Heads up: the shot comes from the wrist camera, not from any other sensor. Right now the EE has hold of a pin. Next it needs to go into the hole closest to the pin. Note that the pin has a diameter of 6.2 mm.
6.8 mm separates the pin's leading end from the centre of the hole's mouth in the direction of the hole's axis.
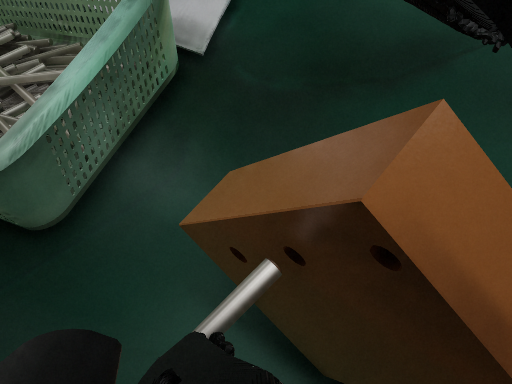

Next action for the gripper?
Swing the pin's tail end 5° to the right and 10° nearer to the camera, pivoting on its leading end. Move the pin 2.4 mm to the right and 4.1 mm further from the camera. Then push it straight in.

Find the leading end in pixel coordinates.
(275, 264)

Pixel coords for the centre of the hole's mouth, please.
(294, 256)

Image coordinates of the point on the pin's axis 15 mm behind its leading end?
(235, 305)

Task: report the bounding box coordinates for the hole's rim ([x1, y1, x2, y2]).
[283, 246, 305, 266]

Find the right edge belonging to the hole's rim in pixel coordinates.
(305, 265)

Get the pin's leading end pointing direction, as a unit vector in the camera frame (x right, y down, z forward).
[0.71, -0.68, 0.19]

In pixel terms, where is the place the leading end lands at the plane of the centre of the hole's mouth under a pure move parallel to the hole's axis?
(290, 246)

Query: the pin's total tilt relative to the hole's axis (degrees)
11
